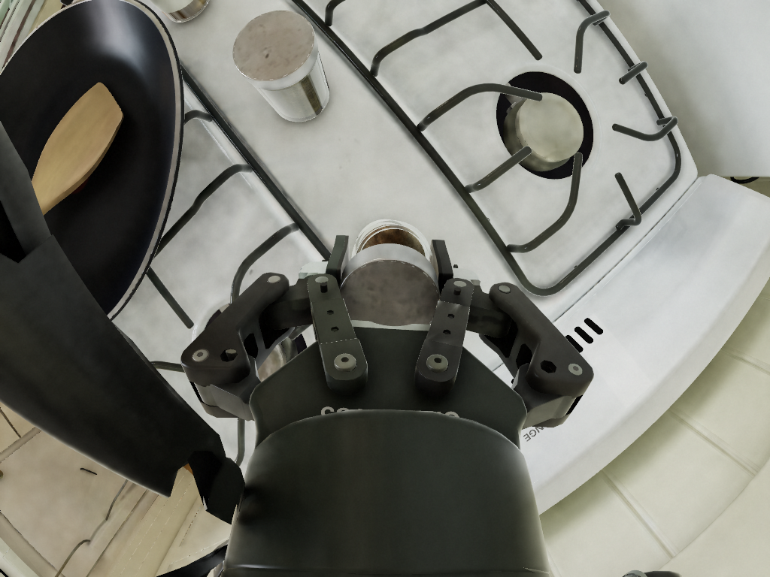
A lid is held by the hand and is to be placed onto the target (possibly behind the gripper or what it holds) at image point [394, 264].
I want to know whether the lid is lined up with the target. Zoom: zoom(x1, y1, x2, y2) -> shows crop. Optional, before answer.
zoom(290, 200, 460, 370)
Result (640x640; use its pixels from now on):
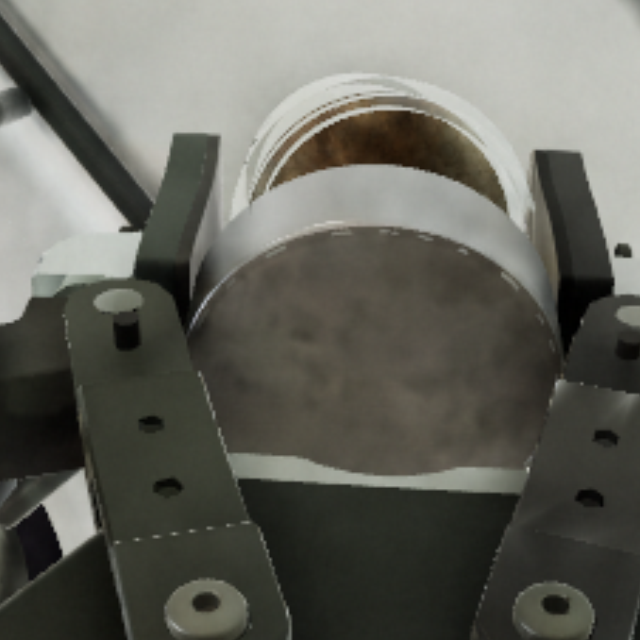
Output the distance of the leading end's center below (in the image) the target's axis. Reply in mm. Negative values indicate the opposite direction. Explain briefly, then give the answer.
Leading end at [372, 323], target at [392, 245]
Gap along the axis ≈ 11.4 mm
Pushed straight on, it lands at [366, 307]
Its miss has a component of 61.8 px toward the bottom of the picture
Scale that way ≈ 7.57 px/mm
Offset = 61.8 / 7.57 = 8.2 mm
=> +8.2
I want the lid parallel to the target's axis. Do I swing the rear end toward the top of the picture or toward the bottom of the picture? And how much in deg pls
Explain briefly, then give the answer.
Leading end at [372, 323]
10 mm back along its center line: [371, 372]
If it were straight, that would be at [377, 340]
The difference has a component of 33.1 px toward the bottom of the picture
At about 8.42 px/mm, that's 33.1 / 8.42 = 3.9 mm
Its rear end leans asin(3.9 / 10) = 23° that way, so its leading end points toward the top of the picture
=> up, 23 deg
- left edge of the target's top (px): [240, 246]
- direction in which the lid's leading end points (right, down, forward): [0.02, -0.57, 0.82]
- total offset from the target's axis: 8.8 mm
